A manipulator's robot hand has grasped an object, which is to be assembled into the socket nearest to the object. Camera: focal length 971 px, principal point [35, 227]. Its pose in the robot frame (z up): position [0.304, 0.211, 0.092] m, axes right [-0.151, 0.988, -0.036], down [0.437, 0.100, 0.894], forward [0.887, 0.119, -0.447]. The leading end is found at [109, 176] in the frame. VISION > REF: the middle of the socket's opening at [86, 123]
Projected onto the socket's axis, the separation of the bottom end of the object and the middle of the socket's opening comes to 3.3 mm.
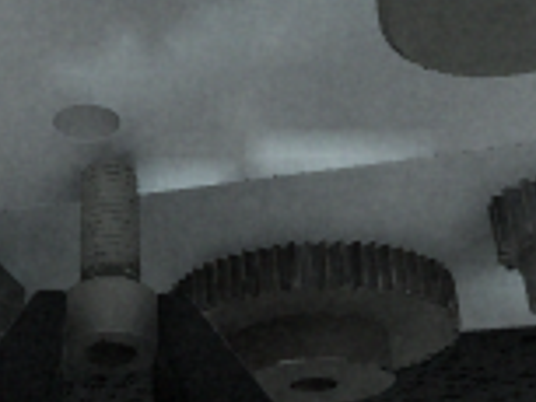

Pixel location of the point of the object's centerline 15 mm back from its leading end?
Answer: [109, 266]
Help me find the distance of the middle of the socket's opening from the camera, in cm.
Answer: 13.4 cm
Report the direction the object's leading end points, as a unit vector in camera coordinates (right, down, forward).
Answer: [0.04, -0.84, 0.55]
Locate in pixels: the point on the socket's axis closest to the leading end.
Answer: [86, 144]
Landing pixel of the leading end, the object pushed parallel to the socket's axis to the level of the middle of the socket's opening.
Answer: [109, 157]
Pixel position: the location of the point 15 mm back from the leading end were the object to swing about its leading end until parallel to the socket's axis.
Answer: [109, 272]
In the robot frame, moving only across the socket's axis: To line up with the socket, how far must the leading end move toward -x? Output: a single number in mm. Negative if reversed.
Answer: 8.1
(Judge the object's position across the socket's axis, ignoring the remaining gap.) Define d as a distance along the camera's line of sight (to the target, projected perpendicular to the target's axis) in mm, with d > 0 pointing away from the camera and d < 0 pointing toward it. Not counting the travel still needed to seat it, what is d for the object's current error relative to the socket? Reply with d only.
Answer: 9.0
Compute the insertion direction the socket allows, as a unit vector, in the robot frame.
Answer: [0.00, 0.00, -1.00]
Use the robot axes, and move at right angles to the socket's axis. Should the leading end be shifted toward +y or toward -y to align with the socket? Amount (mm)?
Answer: 5.0 mm -y
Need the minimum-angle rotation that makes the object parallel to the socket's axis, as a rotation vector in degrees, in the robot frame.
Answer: [-1, 6, 0]
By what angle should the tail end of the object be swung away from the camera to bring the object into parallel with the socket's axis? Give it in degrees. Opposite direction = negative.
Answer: 7
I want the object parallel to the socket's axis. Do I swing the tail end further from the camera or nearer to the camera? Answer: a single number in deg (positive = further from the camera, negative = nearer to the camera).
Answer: 7
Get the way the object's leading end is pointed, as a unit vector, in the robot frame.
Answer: [0.11, 0.02, -0.99]
